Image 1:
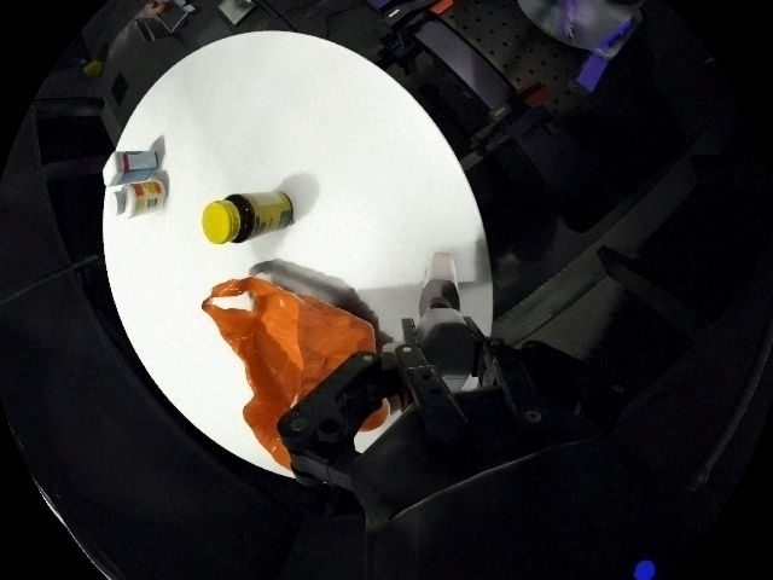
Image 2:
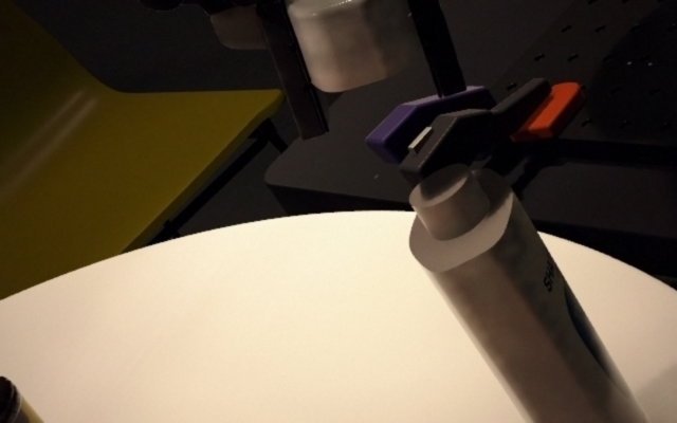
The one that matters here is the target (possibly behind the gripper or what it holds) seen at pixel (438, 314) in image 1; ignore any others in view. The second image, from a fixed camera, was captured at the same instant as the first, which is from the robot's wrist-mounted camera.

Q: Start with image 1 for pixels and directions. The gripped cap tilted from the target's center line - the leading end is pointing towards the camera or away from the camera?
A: away

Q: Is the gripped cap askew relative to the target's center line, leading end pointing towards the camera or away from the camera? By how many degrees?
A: away, 4°

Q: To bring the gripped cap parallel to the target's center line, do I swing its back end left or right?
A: left

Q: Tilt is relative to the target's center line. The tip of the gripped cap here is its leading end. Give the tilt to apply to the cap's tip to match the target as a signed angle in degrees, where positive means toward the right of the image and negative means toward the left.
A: +13°

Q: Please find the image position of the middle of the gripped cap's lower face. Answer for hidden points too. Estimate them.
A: (439, 344)

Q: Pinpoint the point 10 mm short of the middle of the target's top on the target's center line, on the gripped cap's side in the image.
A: (438, 320)

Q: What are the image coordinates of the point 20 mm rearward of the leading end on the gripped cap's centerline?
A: (446, 362)

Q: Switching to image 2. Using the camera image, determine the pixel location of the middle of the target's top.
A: (438, 185)

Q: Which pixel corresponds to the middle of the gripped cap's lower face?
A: (364, 54)

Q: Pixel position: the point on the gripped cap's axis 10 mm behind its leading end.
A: (352, 17)

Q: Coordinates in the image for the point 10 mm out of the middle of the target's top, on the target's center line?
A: (420, 155)

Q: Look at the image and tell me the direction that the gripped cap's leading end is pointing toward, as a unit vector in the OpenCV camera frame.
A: [0.31, 0.86, 0.40]

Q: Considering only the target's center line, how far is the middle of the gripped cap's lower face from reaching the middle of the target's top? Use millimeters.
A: 42 mm

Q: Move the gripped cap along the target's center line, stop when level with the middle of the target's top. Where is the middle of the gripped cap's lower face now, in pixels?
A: (446, 180)

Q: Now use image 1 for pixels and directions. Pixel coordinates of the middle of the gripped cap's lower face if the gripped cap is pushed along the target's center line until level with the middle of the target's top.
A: (441, 313)
